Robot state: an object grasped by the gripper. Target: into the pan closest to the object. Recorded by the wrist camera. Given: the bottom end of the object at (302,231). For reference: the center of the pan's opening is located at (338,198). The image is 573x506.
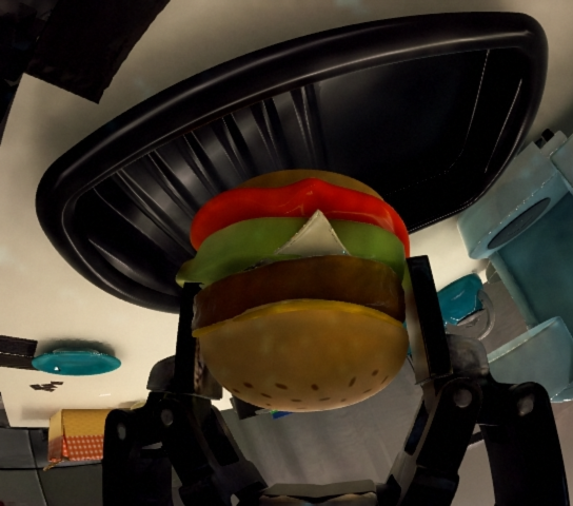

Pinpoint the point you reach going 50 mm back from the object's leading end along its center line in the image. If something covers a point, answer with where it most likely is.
(307,365)
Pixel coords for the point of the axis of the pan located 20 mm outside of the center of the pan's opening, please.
(356,232)
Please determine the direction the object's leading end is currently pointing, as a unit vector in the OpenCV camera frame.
[-0.08, -0.88, 0.47]
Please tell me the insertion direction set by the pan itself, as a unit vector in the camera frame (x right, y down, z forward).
[-0.38, -0.82, 0.43]
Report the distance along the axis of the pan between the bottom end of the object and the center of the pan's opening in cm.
1.8 cm
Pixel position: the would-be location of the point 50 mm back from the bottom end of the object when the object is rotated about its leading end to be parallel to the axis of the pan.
(355,355)
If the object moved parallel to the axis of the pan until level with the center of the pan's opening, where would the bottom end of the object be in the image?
(287,196)
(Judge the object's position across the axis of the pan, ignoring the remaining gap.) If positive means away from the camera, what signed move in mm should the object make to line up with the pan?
+17 mm
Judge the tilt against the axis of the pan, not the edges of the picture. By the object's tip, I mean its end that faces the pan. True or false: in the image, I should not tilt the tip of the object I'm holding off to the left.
False
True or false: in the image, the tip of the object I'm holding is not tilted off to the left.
True
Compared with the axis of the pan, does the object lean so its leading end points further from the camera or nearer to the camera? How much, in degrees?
Further, 4.5°
